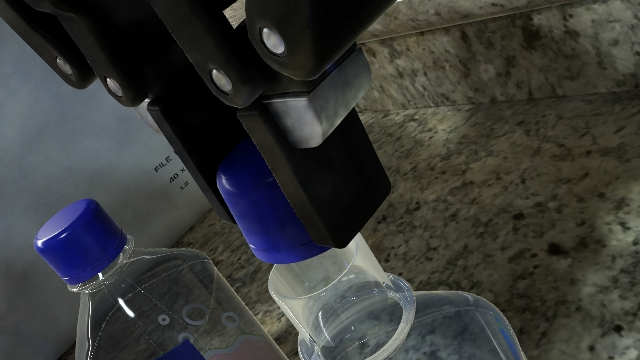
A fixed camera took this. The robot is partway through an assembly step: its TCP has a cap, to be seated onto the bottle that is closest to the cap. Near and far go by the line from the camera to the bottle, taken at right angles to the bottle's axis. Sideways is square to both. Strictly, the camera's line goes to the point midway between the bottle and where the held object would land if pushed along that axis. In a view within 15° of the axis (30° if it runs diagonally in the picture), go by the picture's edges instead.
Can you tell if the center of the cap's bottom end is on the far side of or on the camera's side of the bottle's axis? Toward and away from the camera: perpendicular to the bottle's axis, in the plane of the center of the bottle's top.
Far side
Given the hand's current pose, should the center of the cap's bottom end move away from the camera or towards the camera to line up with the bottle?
Towards
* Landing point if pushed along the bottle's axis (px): [319, 237]
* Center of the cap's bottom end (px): [309, 222]
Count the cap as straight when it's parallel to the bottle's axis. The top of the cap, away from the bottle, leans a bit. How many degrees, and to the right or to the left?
6.1° to the right
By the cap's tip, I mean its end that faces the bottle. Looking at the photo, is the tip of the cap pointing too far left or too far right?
It's pointing too far left.
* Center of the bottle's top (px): [314, 262]
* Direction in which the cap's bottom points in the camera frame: [0.38, 0.81, 0.45]
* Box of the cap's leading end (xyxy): [251, 184, 368, 265]
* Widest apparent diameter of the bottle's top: 109 px
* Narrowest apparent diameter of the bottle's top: 59 px
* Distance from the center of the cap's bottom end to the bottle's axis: 9 mm
